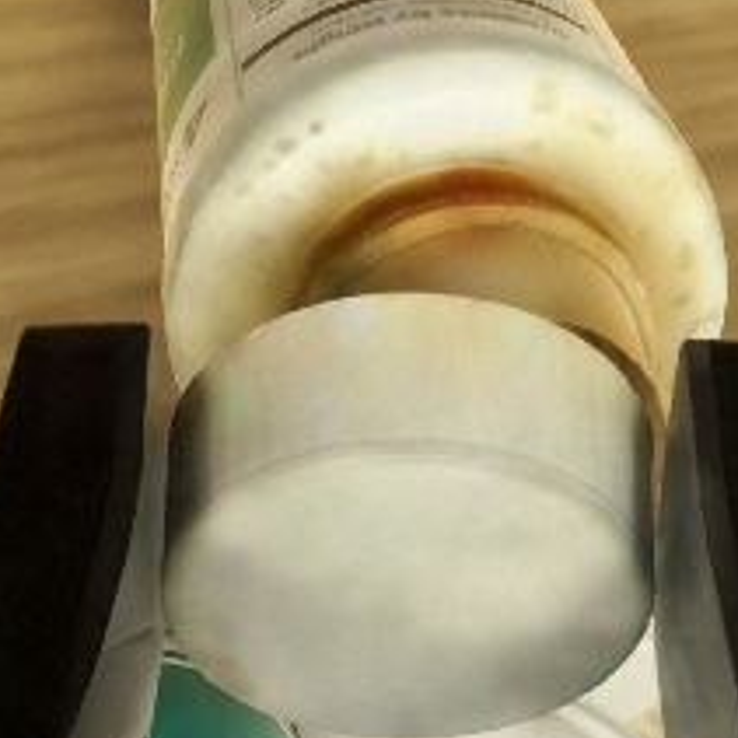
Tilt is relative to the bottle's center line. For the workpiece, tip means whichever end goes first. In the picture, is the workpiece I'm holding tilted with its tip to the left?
No
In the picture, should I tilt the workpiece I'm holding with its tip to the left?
Yes
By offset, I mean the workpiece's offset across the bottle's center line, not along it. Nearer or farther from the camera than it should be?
nearer
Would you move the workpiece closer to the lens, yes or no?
No
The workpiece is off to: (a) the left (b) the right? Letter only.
a
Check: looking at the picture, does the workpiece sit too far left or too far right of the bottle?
Too far left
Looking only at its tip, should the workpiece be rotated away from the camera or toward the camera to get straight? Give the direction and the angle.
Away from the camera, 15°
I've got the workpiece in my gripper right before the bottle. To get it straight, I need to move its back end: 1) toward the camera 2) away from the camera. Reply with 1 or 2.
1
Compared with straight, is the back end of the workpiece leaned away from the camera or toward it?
Away from the camera
